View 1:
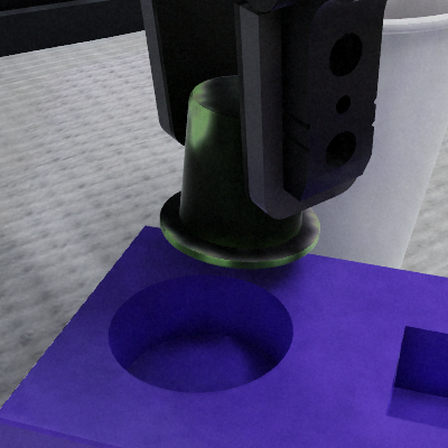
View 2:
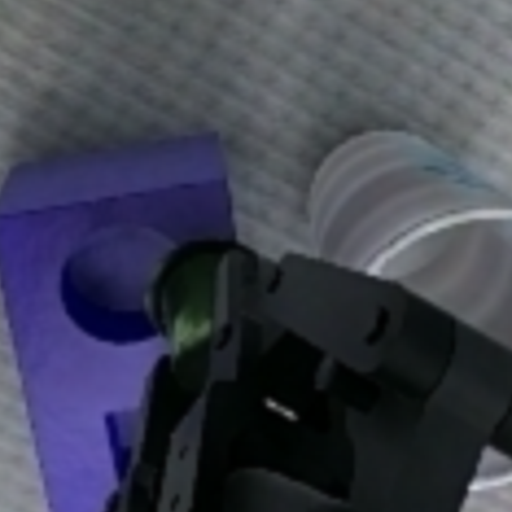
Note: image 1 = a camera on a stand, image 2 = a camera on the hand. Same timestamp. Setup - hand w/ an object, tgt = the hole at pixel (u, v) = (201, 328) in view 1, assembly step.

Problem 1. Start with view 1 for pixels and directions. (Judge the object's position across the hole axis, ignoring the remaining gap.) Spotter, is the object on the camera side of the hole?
No
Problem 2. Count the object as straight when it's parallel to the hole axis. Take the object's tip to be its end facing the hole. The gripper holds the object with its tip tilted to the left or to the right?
The tip is tilted to the left.
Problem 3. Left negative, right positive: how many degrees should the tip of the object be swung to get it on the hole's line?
5°
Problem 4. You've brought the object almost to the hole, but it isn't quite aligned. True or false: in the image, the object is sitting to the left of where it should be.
False
